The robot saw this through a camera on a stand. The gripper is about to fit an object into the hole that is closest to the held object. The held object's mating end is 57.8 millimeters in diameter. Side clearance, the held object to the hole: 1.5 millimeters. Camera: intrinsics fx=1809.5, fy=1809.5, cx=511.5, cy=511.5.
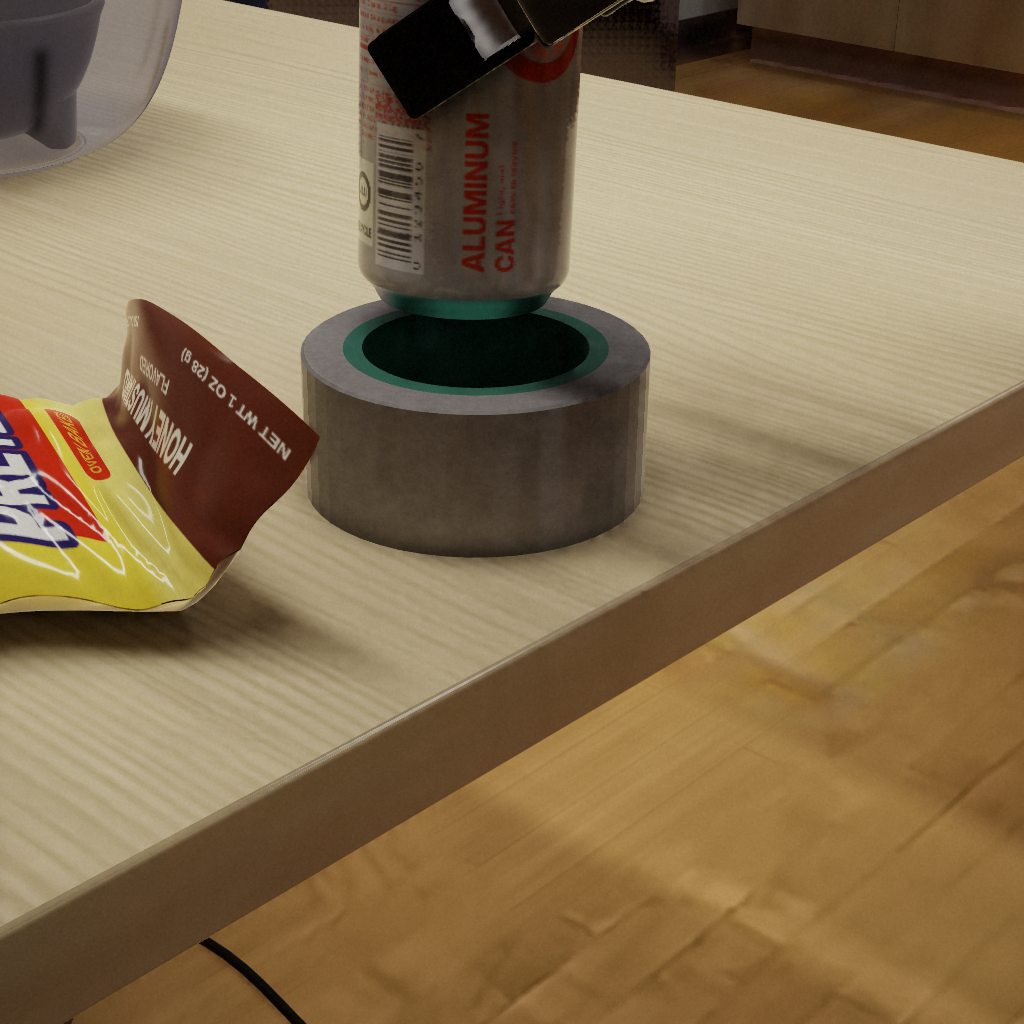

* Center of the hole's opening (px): (475, 345)
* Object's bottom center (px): (462, 297)
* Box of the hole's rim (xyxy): [361, 307, 588, 387]
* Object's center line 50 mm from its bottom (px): (468, 113)
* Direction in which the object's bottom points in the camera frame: [-0.04, 0.93, 0.38]
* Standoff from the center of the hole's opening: 8 mm
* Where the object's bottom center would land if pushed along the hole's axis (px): (462, 324)
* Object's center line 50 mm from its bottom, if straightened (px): (462, 115)
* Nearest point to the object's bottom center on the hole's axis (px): (476, 318)
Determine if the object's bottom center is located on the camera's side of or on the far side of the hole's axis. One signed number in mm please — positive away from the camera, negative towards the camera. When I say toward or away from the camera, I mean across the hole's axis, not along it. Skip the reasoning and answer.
17
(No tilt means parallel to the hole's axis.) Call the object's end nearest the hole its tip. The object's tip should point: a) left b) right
b
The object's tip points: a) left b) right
a
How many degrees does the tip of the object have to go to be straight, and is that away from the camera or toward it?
4°, away from the camera
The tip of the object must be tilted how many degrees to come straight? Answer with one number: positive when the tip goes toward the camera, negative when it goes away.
-4°
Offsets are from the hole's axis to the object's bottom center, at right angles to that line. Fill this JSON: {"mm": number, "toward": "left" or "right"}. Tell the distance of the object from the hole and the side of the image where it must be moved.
{"mm": 4, "toward": "right"}
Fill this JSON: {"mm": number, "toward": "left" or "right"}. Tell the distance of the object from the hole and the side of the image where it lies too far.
{"mm": 4, "toward": "left"}
